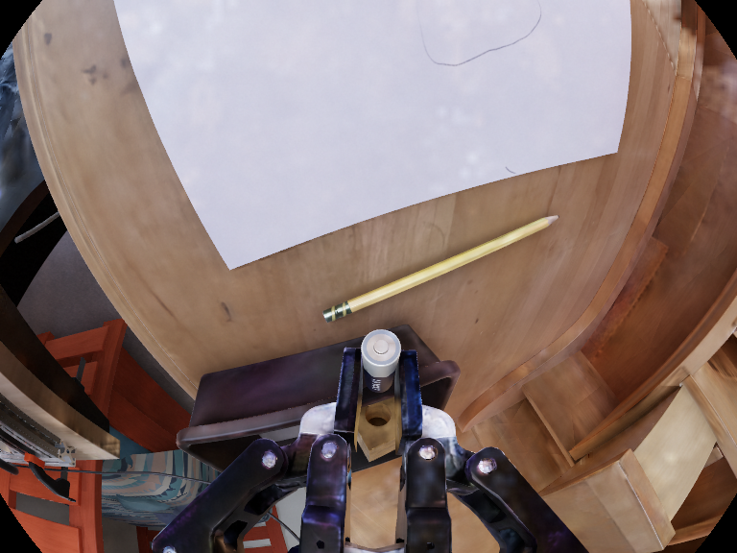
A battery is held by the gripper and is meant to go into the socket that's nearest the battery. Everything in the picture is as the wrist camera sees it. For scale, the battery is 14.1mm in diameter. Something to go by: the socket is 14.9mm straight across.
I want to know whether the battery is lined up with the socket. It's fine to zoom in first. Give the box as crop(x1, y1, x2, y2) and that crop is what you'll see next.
crop(290, 280, 470, 460)
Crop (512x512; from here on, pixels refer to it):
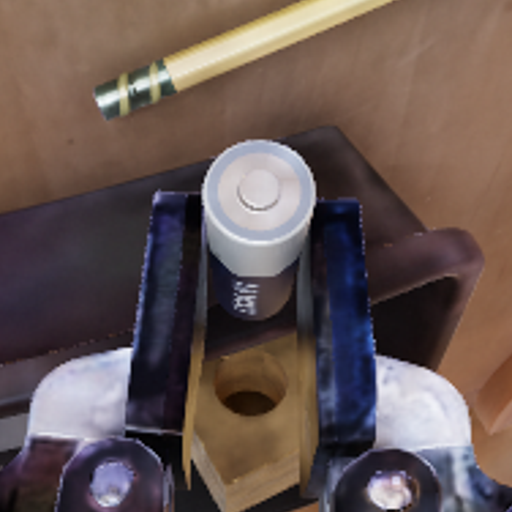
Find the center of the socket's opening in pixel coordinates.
[250, 382]
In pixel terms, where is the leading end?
[252, 282]
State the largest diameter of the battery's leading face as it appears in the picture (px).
79 px
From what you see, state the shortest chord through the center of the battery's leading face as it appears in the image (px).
75 px
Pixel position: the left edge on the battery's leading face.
[212, 280]
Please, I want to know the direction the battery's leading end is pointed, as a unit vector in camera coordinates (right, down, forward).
[0.01, 0.55, 0.83]
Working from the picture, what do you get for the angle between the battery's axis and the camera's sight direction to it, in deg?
13 degrees
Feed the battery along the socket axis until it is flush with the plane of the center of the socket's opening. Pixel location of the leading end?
[248, 348]
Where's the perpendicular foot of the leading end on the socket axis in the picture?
[254, 320]
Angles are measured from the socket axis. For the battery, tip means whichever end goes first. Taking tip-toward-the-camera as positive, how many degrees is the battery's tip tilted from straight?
-16 degrees
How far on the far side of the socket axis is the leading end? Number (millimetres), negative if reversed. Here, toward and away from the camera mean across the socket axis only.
8
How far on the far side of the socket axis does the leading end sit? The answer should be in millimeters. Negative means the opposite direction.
8
